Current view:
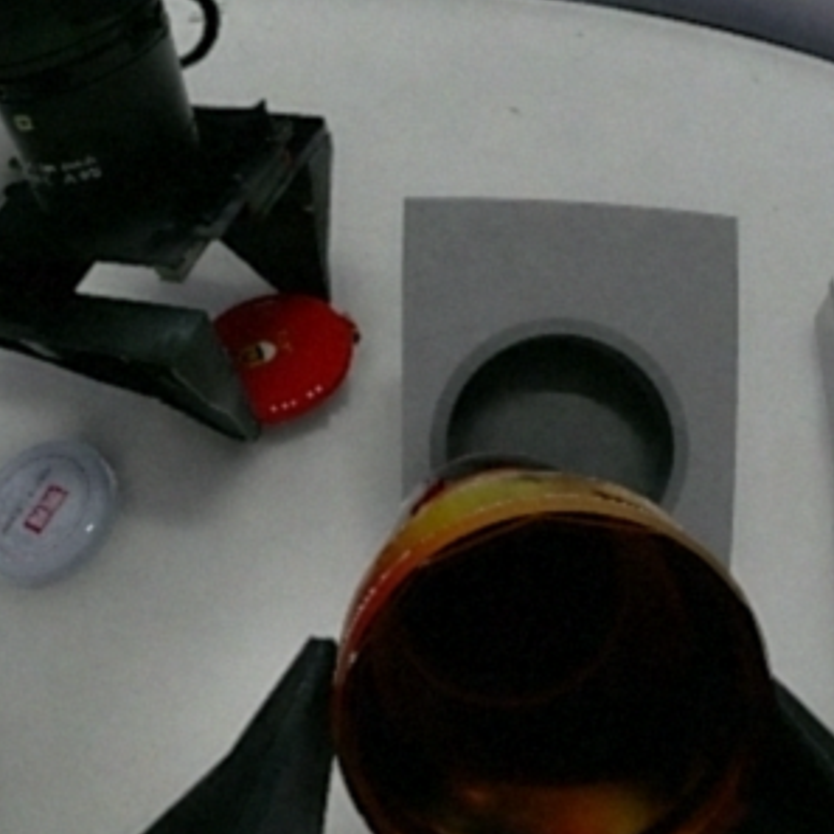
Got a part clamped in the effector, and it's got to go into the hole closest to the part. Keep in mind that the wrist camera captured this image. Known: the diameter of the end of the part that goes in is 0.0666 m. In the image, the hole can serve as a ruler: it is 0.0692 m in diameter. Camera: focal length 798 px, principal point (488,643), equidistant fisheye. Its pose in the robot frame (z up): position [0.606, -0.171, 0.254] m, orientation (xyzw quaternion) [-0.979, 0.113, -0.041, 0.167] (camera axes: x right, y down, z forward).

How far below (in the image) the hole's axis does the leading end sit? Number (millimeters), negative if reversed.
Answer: 33.8

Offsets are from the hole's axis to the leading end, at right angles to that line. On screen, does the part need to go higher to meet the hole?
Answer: Yes

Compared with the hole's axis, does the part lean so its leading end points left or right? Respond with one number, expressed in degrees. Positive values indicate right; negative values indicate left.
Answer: 0

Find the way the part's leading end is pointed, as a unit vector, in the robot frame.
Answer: [0.12, 0.57, -0.81]

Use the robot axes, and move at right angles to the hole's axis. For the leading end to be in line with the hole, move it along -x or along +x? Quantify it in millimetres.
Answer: +x, 24.5 mm

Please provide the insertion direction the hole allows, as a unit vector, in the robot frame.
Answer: [0.11, 0.56, -0.82]

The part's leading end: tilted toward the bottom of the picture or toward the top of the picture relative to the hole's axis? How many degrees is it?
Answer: up, 1°

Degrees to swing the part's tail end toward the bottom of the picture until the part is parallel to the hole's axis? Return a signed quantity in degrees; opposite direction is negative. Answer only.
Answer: -1
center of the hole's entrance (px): (562,448)
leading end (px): (498,561)
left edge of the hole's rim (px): (445,448)
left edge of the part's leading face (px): (393,562)
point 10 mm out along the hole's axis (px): (567,449)
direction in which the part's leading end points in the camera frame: [-0.05, -0.27, 0.96]

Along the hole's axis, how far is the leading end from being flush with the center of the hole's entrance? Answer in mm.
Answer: Can't tell exactly from nearly end-on: probably 0 to 13 mm. A look from the side would settle it.
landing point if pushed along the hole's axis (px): (497,560)
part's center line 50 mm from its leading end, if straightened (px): (513,594)
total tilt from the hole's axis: 1°
